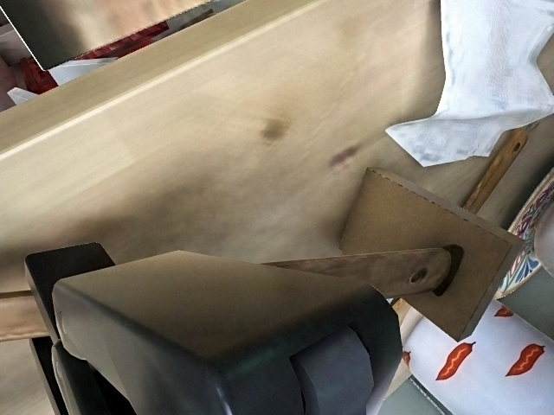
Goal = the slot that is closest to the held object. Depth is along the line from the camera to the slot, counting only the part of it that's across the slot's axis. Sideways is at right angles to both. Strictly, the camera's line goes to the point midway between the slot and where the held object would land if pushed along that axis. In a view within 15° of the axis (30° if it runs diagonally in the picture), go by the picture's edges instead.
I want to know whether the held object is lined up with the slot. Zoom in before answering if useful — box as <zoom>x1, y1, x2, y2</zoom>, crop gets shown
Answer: <zoom>360, 180, 530, 350</zoom>
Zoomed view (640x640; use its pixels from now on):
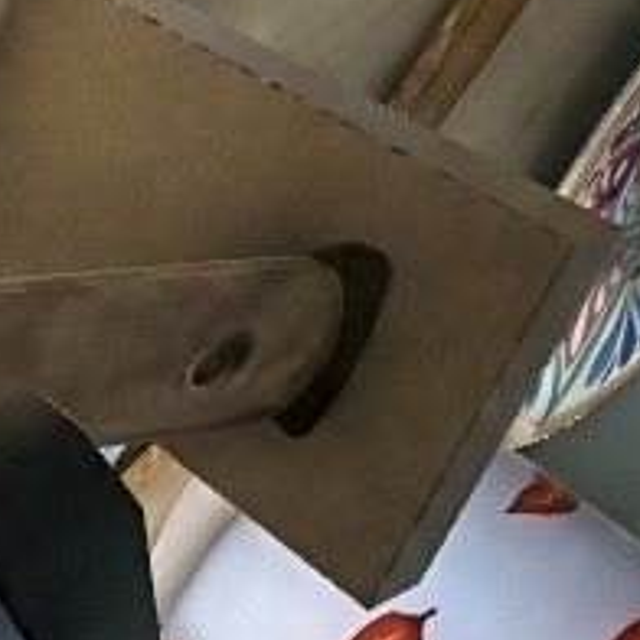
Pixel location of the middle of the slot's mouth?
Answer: (312, 333)
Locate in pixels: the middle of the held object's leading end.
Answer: (304, 332)
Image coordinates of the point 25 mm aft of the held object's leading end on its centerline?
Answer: (178, 344)
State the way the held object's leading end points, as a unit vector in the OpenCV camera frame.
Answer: [0.88, 0.01, 0.48]
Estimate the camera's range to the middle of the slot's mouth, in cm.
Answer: 22.7 cm
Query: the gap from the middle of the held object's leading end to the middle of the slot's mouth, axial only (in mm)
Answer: 2.9 mm
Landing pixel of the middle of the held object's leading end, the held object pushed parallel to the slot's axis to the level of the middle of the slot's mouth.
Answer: (315, 329)
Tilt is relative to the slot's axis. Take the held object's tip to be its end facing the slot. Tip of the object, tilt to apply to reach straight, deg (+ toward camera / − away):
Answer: -6°
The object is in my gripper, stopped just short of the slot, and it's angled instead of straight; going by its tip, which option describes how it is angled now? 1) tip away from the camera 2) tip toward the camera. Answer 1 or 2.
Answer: 2
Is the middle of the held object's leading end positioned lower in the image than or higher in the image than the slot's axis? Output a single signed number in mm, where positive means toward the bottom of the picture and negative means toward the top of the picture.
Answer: -0.4
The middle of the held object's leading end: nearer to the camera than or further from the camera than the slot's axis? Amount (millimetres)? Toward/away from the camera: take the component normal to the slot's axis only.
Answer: nearer, 0.6 mm
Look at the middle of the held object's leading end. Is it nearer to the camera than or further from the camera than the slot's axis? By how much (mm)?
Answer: nearer, 0.6 mm
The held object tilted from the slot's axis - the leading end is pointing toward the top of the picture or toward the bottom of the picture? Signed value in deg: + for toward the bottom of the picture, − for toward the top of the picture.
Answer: 7
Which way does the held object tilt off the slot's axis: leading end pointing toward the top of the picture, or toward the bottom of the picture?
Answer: down
